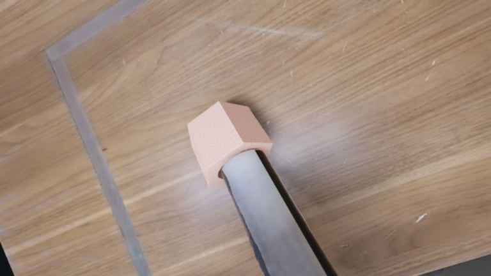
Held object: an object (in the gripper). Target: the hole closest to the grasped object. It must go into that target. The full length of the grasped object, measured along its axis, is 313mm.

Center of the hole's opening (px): [240, 165]
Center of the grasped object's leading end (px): [242, 162]
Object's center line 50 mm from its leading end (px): [267, 210]
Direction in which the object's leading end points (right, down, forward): [-0.42, -0.75, 0.51]
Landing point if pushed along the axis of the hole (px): [242, 161]
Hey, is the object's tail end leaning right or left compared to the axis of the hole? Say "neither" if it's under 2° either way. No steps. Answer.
neither
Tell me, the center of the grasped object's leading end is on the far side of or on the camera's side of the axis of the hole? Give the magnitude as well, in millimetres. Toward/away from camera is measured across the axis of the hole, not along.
Can't tell exactly from this view: probably between 15.0 mm to the camera's side and 4.0 mm to the camera's side. I'd look again from closer, or from another side.
